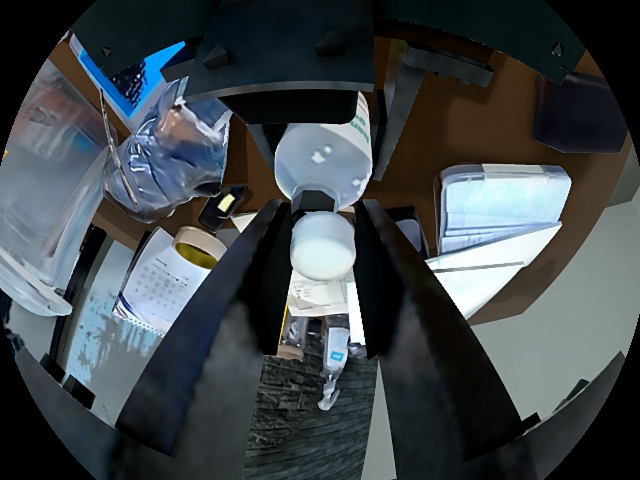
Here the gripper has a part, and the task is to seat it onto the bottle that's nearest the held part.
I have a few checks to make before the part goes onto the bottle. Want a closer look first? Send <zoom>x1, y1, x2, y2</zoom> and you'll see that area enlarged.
<zoom>260, 170, 380, 290</zoom>
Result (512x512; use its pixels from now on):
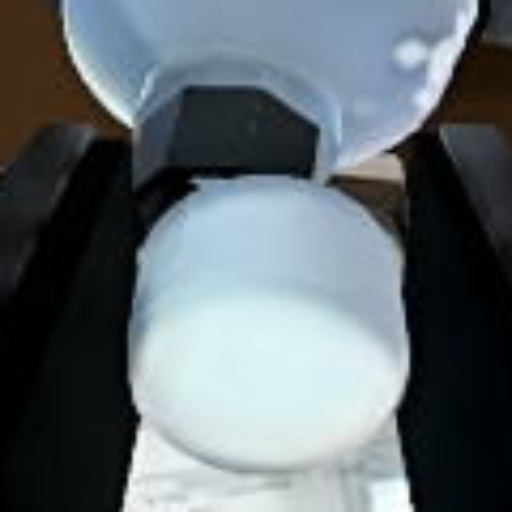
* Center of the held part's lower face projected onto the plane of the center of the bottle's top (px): [273, 246]
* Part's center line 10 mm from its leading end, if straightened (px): [252, 388]
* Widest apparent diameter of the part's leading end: 259 px
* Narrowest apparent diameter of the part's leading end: 200 px
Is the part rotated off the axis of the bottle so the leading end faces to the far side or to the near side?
Far side
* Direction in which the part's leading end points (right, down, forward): [0.02, -0.65, 0.76]
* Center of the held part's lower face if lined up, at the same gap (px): [210, 268]
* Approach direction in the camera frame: [0.13, -0.83, 0.54]
